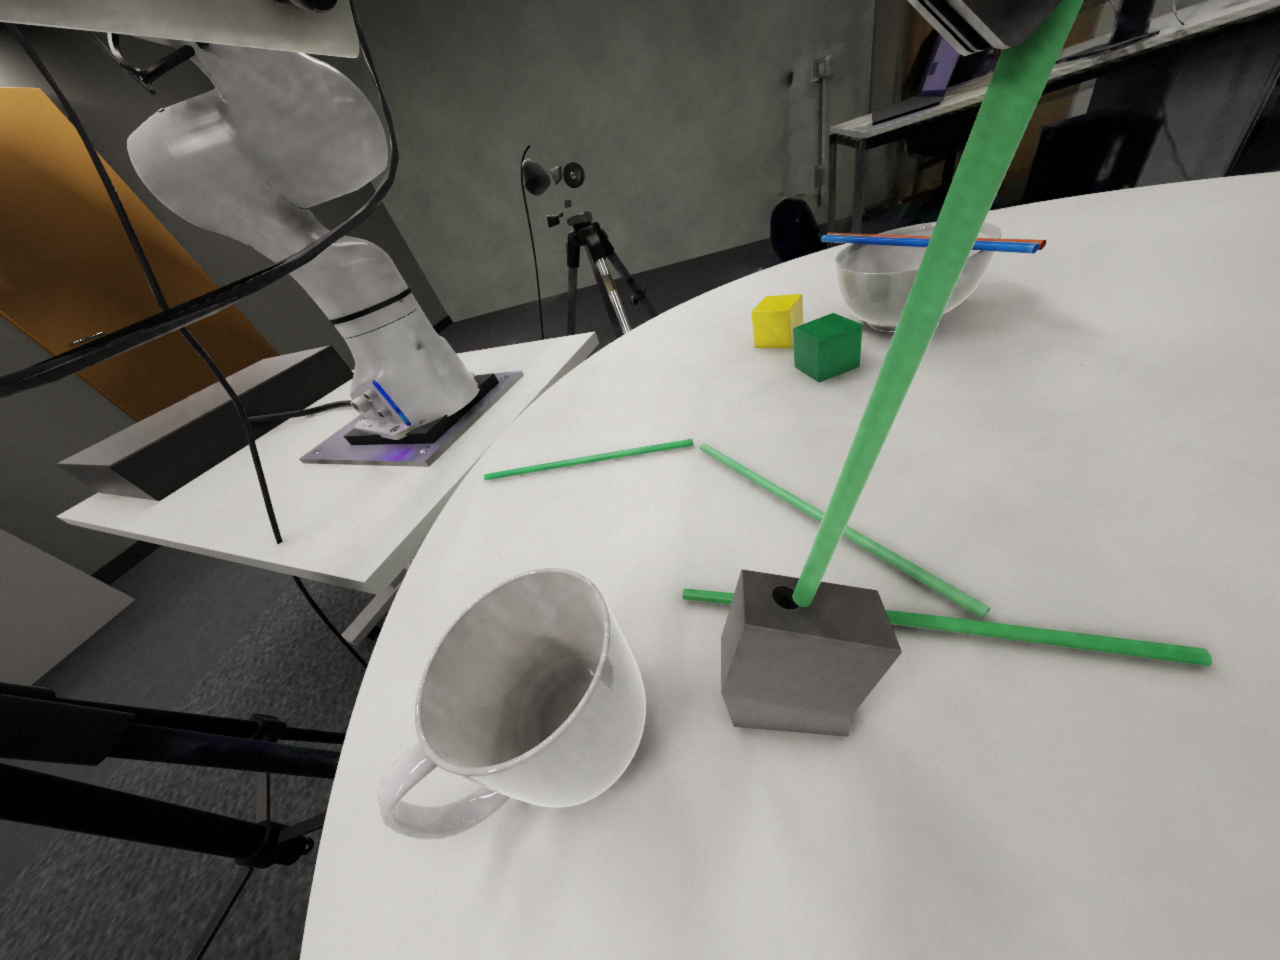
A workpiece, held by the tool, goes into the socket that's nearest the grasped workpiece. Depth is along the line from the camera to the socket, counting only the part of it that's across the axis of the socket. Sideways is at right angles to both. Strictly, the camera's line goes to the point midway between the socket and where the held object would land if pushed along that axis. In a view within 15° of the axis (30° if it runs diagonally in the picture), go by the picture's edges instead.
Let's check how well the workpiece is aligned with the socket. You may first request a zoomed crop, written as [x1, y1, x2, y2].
[750, 550, 860, 660]
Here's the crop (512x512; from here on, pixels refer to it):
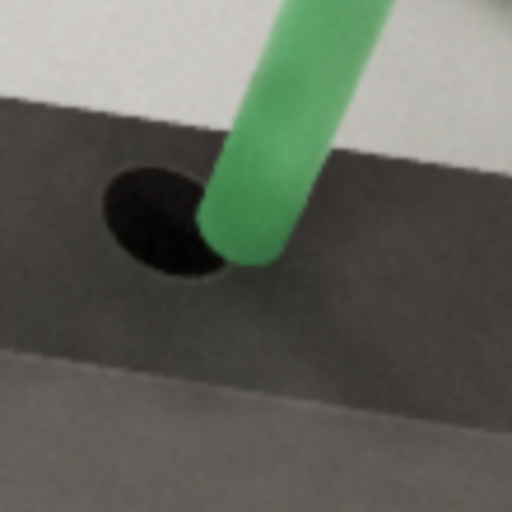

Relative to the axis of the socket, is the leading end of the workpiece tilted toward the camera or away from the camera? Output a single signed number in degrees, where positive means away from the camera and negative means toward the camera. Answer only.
+8

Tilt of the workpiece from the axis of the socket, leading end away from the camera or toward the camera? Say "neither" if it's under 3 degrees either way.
away

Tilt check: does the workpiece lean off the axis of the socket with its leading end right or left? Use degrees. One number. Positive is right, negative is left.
+1

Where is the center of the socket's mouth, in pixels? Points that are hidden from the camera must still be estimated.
(168, 220)

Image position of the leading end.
(241, 226)

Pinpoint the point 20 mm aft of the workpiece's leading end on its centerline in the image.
(295, 96)

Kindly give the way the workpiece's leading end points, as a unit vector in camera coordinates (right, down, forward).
[0.05, 0.74, 0.67]

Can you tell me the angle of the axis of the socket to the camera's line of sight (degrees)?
43 degrees

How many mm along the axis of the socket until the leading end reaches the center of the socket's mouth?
1.5 mm

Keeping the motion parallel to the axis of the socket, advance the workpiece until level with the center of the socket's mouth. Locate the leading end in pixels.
(236, 236)

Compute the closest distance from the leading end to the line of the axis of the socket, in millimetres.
6.0 mm
